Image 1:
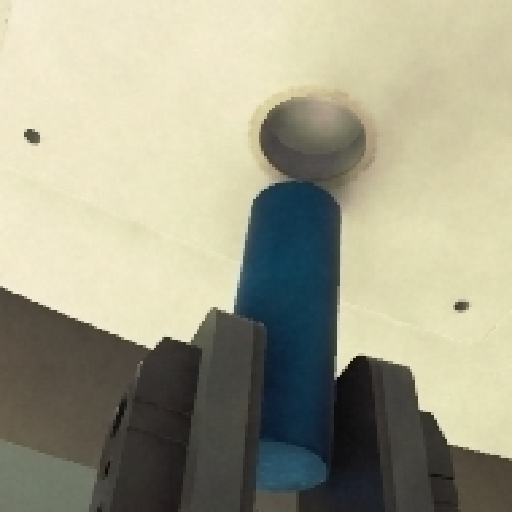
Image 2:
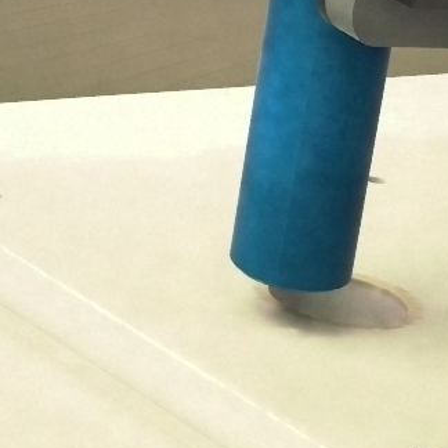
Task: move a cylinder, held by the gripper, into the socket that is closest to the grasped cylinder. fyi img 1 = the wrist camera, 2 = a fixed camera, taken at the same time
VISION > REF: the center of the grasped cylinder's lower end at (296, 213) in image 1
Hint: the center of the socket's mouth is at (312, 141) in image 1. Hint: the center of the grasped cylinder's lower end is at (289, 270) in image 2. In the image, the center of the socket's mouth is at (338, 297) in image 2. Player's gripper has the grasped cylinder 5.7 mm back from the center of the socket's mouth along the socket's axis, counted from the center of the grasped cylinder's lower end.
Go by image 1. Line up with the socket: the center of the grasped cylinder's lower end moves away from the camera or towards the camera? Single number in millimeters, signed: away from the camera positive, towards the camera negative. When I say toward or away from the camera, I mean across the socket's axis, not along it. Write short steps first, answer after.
Image 1: leading end at (296, 213), socket at (312, 141)
Image 2: leading end at (289, 270), socket at (338, 297)
Let g be the gap along the axis, d the offset away from image 1's camera, and s the offset to the right in image 1
s ≈ -1.6 mm
In image 1 it looks 12.7 mm out along the axis: 0.59 g + 0.81 d + 0.01 s = 12.7
In image 2 it looks 2.2 mm out along the axis: 0.95 g - 0.29 d - 0.15 s = 2.2
Solving: g = 5.6 mm, d = 11.6 mm
Answer: -11.6
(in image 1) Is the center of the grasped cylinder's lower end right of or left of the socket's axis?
Left
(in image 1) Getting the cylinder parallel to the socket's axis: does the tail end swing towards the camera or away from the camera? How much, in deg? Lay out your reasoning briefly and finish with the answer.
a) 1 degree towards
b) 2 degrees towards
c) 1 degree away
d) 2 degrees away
If it were straight, the cylinder would be seen about 41° from end-on
It's seen about 43° from end-on
Its tail end leans 43 - 41 = 2° away from the camera, so its leading end points towards the camera
Answer: b
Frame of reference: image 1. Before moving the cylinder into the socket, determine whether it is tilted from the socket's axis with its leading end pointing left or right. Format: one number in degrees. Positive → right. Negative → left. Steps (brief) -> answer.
Leading end at (296, 213)
30 mm back along its center line: (282, 353)
If it were straight, that would be at (280, 349)
The difference has a component of 2.9 px right
At about 7.03 px/mm, that's 2.9 / 7.03 = 0.4 mm
Its tail end leans asin(0.4 / 30) = 1° that way, so its leading end points left
Answer: -1
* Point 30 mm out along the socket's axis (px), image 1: (300, 267)
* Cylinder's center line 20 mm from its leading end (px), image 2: (315, 118)
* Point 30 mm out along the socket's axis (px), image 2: (378, 71)
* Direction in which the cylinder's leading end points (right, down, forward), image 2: [-0.14, 0.90, 0.42]
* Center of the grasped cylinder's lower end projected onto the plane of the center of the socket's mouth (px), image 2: (282, 313)
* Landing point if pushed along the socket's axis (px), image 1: (298, 192)
